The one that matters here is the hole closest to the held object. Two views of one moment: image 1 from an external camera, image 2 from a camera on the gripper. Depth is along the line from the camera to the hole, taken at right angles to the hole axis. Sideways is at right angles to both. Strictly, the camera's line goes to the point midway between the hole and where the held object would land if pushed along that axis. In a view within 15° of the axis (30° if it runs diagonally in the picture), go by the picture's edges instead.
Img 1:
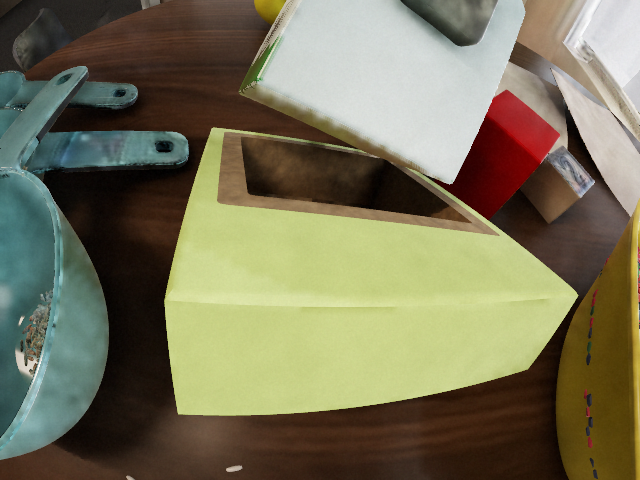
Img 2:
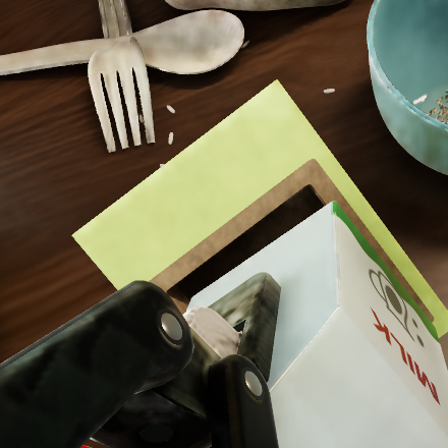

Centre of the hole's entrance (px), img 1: [341, 170]
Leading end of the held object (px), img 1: [329, 129]
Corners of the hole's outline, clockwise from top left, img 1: [240, 135], [386, 159], [473, 223], [247, 195]
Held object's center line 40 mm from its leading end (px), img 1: [388, 8]
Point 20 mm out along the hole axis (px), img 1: [359, 99]
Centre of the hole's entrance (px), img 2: [291, 306]
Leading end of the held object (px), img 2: [314, 312]
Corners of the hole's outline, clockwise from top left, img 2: [164, 292], [309, 181], [412, 318], [273, 425]
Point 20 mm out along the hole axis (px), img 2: [298, 327]
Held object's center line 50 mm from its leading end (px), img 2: [313, 436]
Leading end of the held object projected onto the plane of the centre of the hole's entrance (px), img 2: [310, 302]
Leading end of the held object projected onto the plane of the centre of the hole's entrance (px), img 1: [321, 164]
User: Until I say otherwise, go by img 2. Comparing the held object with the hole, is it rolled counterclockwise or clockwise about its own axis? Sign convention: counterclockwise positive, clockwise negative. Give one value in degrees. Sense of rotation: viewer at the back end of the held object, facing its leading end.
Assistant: 1
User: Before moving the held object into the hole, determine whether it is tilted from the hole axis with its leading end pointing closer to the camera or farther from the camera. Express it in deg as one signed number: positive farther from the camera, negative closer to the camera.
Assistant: -11
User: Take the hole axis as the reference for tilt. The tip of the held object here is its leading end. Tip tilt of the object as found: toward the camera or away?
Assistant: As found, the tip is tilted 11° toward the camera.
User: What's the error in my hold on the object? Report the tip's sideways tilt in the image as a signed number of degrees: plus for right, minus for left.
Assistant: 12°
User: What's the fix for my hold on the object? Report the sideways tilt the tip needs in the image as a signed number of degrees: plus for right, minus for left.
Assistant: -12°
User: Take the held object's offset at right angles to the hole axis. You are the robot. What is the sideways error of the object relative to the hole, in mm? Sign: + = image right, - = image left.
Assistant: +6 mm
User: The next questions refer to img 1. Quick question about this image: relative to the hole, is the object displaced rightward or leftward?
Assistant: It's displaced leftward.
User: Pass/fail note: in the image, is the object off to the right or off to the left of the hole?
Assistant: Off to the left
